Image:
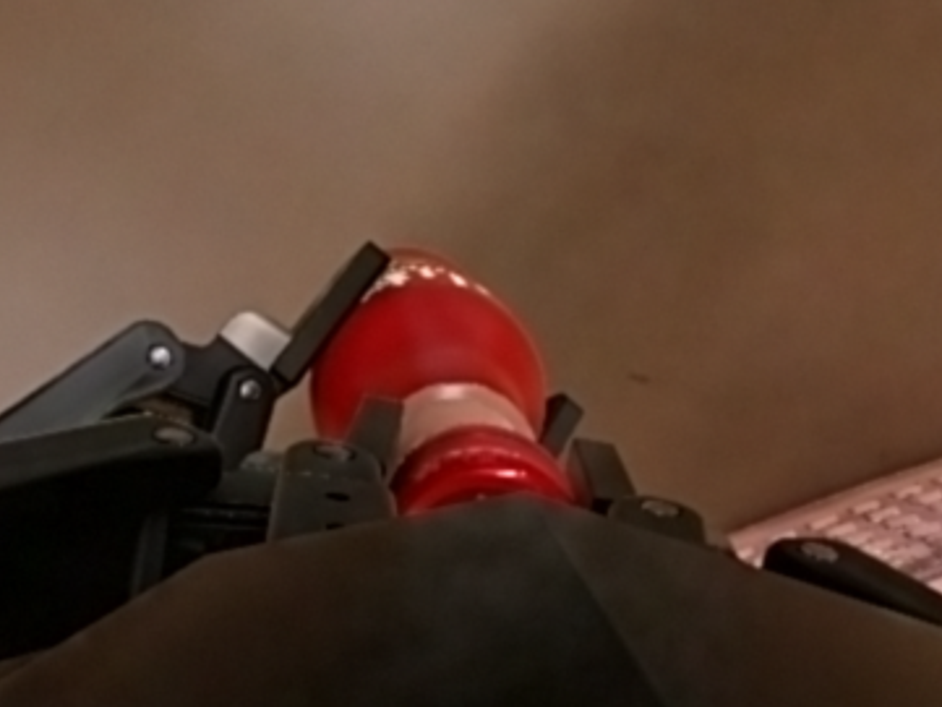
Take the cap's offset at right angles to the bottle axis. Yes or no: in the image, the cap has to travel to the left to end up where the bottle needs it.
Yes
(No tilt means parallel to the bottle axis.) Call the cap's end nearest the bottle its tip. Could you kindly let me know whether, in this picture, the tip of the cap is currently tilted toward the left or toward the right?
The tip is tilted toward the right.
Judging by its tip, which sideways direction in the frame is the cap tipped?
Right
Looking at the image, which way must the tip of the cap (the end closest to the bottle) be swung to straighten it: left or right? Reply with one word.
left
